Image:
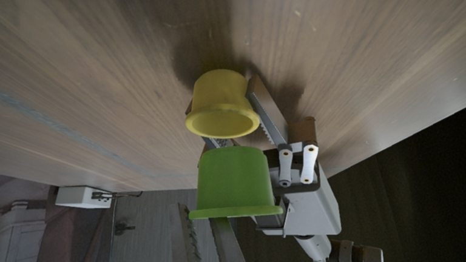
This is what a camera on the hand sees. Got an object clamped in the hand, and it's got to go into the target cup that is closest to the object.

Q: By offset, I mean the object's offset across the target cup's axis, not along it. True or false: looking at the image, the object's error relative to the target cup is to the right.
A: True

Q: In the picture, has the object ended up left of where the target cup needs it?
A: No

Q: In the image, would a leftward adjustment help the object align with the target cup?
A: Yes

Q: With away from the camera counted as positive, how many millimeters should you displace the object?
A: 24.9 mm
